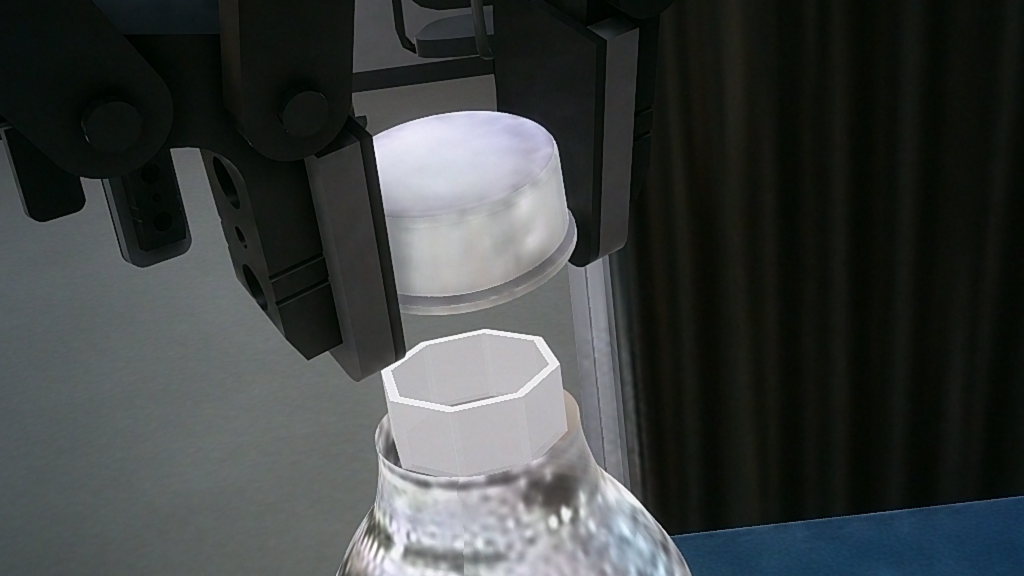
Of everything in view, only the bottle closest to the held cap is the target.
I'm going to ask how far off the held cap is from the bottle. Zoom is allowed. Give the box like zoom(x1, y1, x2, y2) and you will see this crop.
zoom(250, 80, 660, 490)
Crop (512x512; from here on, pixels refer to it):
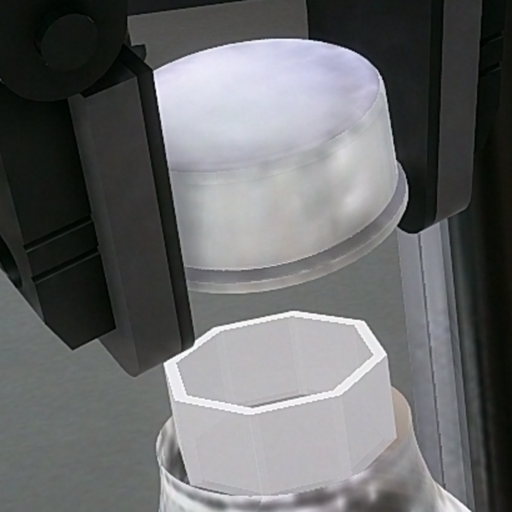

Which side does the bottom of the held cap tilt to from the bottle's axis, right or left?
Right

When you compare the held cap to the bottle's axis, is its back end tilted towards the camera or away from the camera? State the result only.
Towards

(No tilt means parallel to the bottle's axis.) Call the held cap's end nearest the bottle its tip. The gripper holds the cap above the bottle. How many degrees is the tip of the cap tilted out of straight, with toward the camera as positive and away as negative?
-11°

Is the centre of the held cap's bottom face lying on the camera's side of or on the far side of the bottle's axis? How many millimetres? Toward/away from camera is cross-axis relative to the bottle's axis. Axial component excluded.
0.8 mm to the far side

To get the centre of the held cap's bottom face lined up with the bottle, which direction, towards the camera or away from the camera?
Towards
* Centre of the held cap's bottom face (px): (265,211)
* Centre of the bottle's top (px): (273,358)
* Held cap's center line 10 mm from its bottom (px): (248,130)
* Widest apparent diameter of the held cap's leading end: 289 px
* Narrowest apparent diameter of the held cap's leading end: 147 px
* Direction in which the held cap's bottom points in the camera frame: [0.15, 0.83, 0.54]
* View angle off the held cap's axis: 59°
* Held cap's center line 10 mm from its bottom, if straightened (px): (251,123)
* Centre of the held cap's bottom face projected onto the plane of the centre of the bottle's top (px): (287,353)
